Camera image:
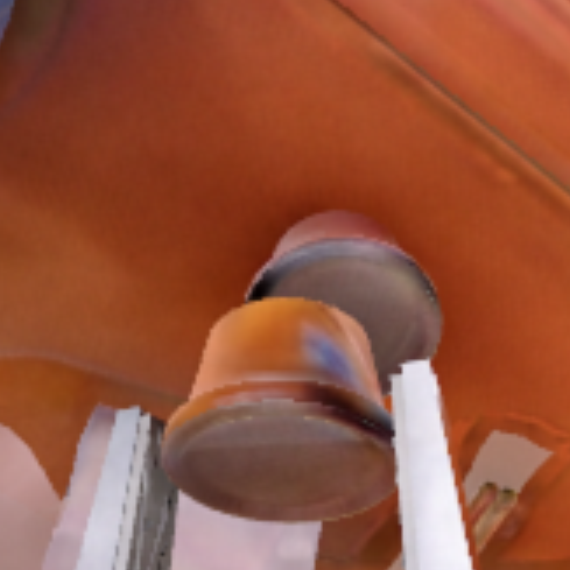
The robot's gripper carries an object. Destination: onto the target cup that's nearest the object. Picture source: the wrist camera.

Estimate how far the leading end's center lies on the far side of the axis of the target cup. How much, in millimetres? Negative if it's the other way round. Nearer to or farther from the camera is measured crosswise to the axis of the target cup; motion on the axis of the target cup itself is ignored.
-6
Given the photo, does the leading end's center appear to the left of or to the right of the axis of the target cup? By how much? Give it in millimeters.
Left, 10 mm
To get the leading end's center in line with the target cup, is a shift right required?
Yes
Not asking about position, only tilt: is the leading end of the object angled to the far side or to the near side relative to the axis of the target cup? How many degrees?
Near side, 17 degrees
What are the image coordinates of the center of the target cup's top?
(341, 332)
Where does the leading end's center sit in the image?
(288, 345)
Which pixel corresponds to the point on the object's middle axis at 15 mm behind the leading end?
(286, 415)
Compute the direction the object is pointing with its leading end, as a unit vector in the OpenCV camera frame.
[0.03, -0.72, 0.69]
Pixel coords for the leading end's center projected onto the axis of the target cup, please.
(344, 370)
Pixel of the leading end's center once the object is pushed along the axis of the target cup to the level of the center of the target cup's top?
(289, 308)
